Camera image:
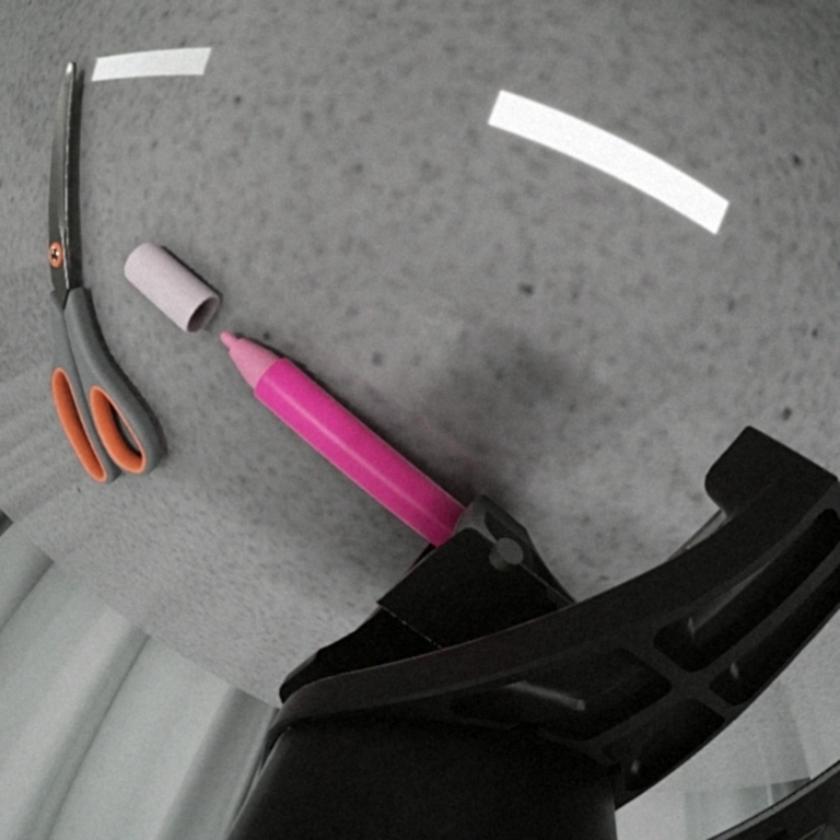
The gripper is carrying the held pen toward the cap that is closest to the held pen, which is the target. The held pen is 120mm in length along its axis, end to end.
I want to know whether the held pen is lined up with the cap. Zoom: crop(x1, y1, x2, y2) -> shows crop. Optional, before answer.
crop(180, 270, 320, 410)
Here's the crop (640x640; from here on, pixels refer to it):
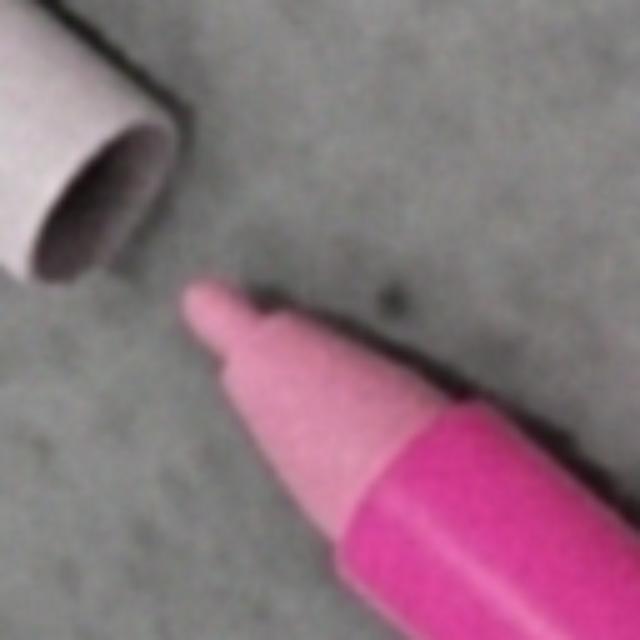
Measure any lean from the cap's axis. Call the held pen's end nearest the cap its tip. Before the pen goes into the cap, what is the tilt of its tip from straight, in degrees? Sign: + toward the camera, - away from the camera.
-4°
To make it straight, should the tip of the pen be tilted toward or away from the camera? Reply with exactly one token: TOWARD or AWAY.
TOWARD
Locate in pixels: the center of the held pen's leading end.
(195, 292)
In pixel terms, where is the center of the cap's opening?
(102, 204)
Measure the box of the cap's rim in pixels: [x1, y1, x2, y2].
[32, 123, 170, 284]
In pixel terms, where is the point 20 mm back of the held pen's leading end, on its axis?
(384, 462)
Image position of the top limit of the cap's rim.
(165, 128)
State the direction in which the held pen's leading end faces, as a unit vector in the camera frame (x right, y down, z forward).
[-0.77, -0.64, -0.05]
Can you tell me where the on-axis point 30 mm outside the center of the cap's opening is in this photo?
(396, 451)
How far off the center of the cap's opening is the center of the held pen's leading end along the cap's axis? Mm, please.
10 mm
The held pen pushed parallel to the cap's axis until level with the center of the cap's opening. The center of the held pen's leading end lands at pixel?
(104, 215)
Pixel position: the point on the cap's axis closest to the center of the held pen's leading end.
(194, 282)
